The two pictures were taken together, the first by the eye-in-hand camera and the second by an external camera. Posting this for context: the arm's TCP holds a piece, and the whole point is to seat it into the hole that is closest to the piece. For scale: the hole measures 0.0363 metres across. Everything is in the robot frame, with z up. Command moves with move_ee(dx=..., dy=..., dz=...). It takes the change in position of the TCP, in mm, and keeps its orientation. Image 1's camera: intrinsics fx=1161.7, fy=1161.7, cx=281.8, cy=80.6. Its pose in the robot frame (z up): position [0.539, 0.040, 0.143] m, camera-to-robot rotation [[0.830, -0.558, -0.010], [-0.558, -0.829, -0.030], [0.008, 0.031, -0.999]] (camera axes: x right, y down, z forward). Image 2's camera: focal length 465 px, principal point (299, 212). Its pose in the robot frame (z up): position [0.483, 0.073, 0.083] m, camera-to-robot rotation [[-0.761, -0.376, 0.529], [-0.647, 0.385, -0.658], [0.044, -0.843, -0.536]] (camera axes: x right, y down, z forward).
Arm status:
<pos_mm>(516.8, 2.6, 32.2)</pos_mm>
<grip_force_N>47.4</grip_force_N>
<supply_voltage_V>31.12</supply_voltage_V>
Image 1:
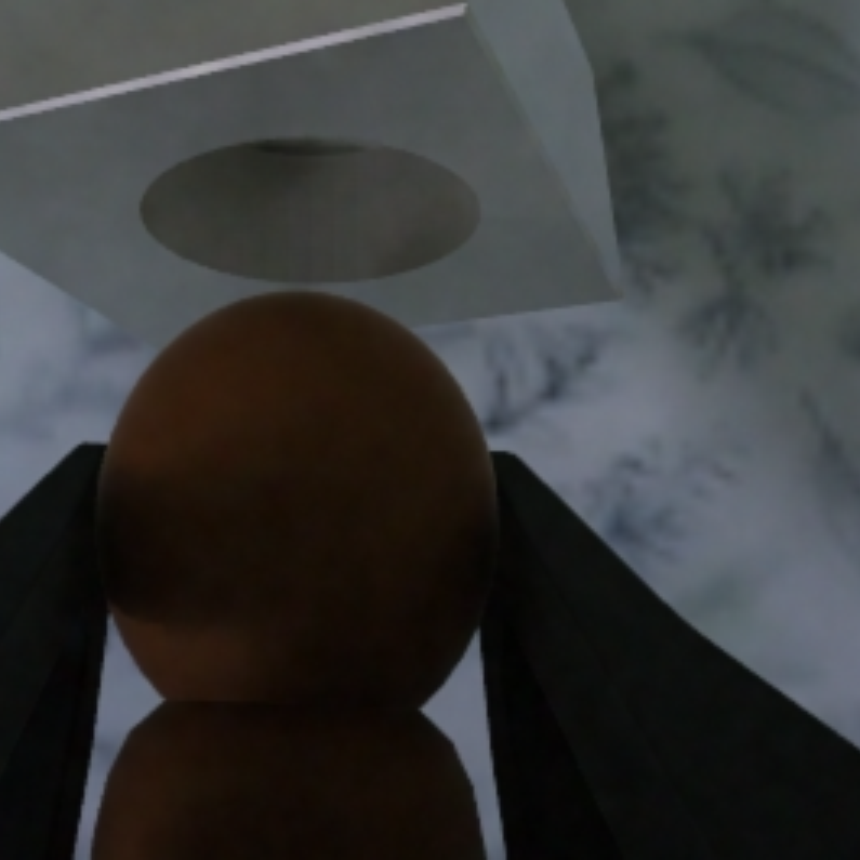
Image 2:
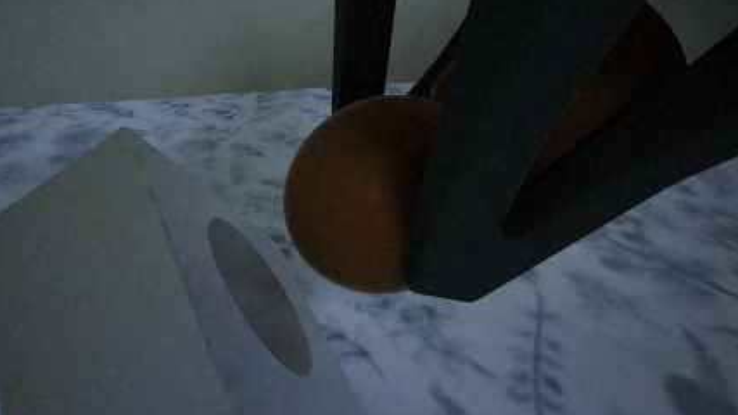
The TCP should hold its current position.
move_ee(dx=0.0, dy=0.0, dz=0.0)
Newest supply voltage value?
31.12 V
